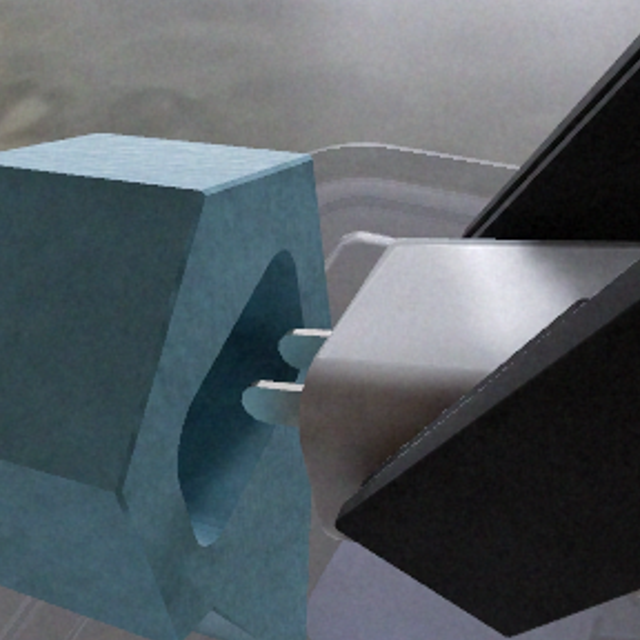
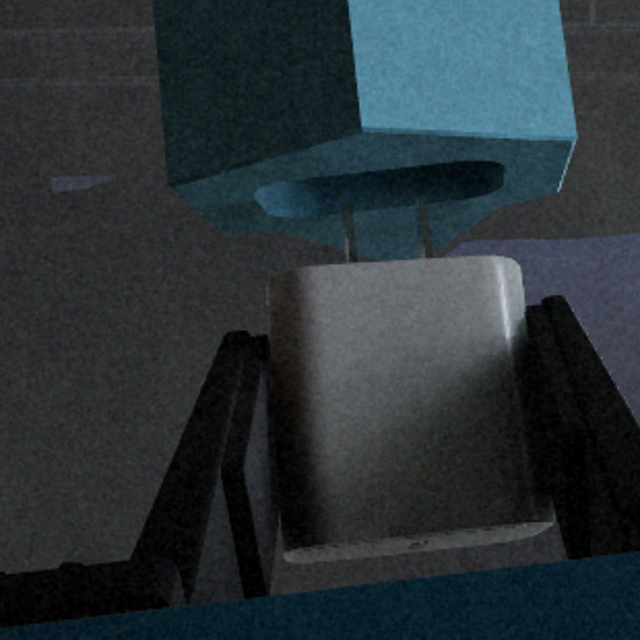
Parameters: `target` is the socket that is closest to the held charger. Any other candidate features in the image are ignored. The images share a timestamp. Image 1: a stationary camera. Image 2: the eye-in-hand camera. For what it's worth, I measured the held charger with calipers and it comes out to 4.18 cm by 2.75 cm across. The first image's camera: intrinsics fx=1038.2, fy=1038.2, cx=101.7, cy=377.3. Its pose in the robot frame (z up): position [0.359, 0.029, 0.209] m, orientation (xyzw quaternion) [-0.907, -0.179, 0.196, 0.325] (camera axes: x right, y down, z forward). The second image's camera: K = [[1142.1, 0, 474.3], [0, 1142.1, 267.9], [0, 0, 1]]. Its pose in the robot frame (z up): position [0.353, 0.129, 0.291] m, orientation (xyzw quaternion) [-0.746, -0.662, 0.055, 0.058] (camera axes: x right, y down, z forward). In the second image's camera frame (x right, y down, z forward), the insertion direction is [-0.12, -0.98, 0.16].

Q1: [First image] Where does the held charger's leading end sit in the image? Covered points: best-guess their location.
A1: [262, 373]
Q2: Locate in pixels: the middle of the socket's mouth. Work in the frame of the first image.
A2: [247, 395]
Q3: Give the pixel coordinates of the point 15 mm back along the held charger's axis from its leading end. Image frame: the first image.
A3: [362, 382]
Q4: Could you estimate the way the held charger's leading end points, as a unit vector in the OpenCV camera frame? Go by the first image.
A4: [-0.81, -0.09, 0.58]
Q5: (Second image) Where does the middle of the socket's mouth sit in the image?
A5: [382, 190]
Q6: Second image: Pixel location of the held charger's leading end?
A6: [383, 200]
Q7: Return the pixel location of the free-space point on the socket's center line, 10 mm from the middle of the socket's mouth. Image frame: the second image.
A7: [388, 245]
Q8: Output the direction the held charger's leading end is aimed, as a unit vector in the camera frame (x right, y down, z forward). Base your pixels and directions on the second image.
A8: [-0.12, -0.94, 0.31]
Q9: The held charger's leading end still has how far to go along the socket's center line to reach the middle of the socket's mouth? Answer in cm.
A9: 0.3 cm
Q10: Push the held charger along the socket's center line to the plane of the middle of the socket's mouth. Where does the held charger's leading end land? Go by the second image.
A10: [381, 183]
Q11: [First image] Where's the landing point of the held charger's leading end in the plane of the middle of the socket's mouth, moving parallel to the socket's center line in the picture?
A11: [243, 369]
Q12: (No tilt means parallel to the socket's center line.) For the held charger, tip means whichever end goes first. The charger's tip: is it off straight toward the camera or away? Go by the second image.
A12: Away, by 9.1°.
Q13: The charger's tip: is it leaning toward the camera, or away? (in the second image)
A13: away
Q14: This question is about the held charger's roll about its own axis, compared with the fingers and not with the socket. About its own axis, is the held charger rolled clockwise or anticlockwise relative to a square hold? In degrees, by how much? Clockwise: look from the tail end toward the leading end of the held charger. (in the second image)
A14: clockwise, 7.9°
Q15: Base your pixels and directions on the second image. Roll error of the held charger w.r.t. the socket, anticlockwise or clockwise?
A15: clockwise
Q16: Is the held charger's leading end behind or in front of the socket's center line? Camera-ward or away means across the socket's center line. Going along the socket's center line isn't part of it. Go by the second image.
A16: in front
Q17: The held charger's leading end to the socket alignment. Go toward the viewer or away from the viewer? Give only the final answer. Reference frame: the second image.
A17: away
